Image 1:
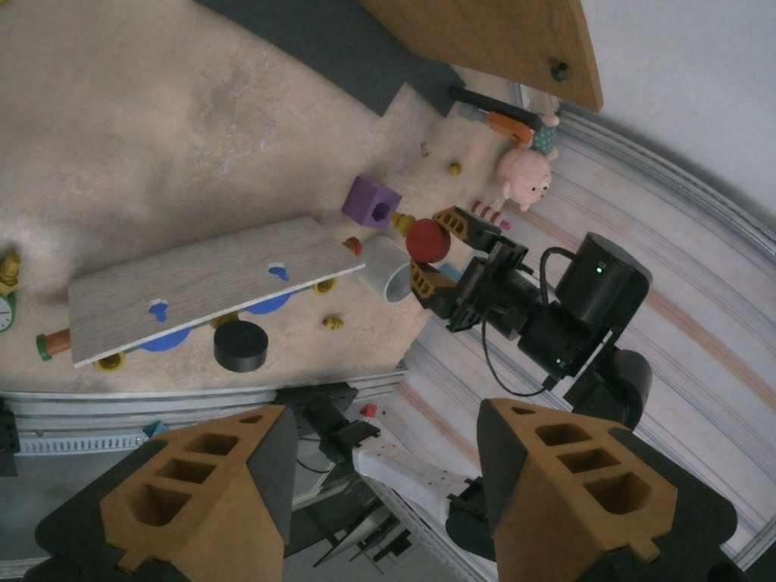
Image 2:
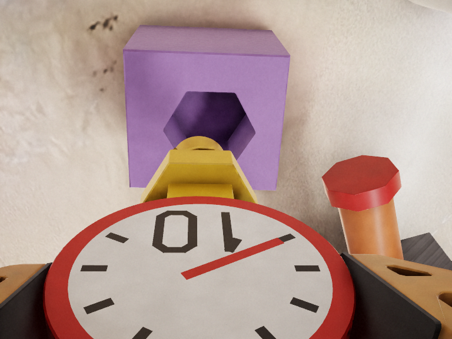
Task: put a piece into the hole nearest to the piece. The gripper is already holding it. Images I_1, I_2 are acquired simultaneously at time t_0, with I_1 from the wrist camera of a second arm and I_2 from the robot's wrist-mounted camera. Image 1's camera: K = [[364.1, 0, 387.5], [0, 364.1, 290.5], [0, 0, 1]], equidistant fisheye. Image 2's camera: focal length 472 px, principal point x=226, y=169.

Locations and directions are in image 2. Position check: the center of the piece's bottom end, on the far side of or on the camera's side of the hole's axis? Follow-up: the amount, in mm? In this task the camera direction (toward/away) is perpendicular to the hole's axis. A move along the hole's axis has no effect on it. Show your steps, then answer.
Image 2: leading end at x=198, y=158, hole at x=209, y=131
Image 1: leading end at x=392, y=216, hole at x=381, y=211
Let g be the gap along the axis, d the offset away from image 2's camera, and s the offset to the right in image 2
s ≈ -3.3 mm
In image 2 it looks 7.4 mm out along the axis: 0.37 g + 0.93 d + 0.03 s = 7.4
In image 1 it looks 14.6 mm out along the axis: 0.76 g - 0.62 d + 0.17 s = 14.6
Solving: g = 20.0 mm, d = 0.1 mm
Answer: 0.1 mm to the far side
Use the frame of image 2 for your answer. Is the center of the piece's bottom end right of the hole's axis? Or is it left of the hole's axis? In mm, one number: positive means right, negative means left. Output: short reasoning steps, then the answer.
Leading end at x=198, y=158, hole at x=209, y=131
Gap along the axis ≈ 19.9 mm
Pushed straight in, it lands at x=199, y=131
Its miss has a component of 10.5 px left
Scale that way ≈ 3.13 px/mm
Offset = 10.5 / 3.13 = 3.4 mm
Answer: -3.4
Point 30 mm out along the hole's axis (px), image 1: x=397, y=222
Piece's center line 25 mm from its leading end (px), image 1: x=407, y=226
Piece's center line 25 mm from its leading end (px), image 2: x=199, y=202
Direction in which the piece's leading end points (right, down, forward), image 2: [-0.06, -0.44, 0.90]
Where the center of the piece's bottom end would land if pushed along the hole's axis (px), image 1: x=382, y=209
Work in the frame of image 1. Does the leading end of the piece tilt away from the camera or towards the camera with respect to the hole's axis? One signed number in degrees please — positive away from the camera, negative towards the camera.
-1
